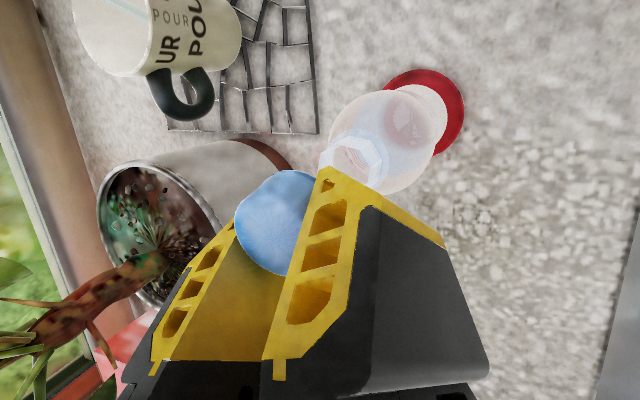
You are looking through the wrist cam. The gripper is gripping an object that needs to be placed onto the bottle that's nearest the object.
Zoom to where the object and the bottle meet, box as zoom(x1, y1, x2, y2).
zoom(220, 90, 420, 290)
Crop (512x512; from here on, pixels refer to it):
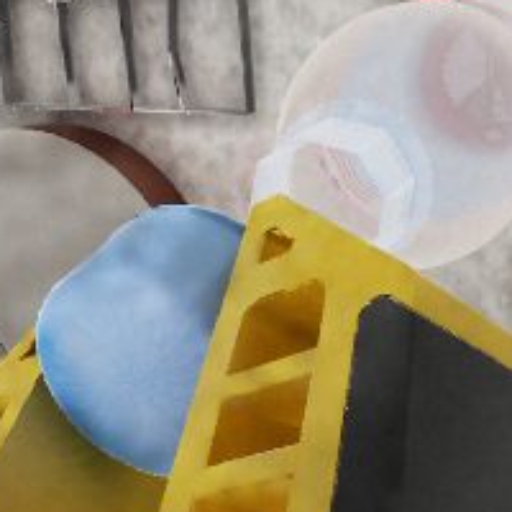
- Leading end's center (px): [205, 308]
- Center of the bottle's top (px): [318, 209]
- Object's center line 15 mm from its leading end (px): [151, 366]
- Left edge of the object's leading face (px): [107, 290]
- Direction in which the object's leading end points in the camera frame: [0.40, -0.47, 0.79]
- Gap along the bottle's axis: 35 mm
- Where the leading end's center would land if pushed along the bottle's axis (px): [294, 238]
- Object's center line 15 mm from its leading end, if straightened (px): [151, 350]
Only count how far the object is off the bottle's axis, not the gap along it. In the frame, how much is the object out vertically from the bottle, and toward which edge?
6 mm, toward the bottom edge
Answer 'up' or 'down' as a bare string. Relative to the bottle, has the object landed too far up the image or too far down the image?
down
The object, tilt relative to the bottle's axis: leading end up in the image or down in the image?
Up
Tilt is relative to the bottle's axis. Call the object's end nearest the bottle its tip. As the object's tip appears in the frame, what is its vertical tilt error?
Tip tilted up
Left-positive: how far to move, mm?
-4 mm
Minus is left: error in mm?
-4 mm
